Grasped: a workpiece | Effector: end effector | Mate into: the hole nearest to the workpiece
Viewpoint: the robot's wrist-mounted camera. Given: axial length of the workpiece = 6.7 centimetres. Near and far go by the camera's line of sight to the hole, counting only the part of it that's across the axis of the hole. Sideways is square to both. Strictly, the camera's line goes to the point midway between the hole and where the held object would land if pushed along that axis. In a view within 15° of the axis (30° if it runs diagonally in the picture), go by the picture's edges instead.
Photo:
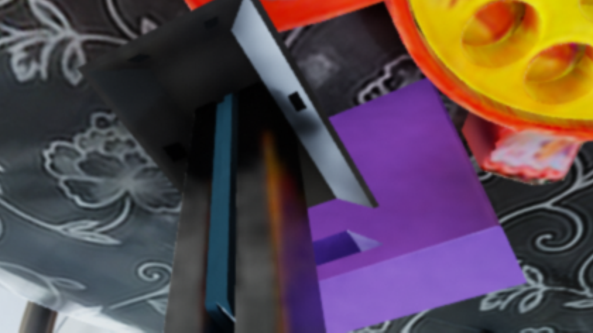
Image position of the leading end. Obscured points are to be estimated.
(301, 219)
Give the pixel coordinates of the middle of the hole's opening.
(315, 253)
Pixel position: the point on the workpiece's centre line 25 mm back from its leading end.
(256, 155)
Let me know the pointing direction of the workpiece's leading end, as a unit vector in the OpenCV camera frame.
[0.50, 0.73, 0.46]
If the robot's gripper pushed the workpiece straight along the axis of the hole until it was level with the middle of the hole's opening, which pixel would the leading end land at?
(341, 274)
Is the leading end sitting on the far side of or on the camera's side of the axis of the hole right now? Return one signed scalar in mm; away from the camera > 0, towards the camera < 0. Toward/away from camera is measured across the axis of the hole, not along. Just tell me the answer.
-11.6
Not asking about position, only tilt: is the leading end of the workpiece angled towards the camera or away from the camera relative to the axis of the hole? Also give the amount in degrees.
1 degree towards
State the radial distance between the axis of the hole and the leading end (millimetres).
11.9
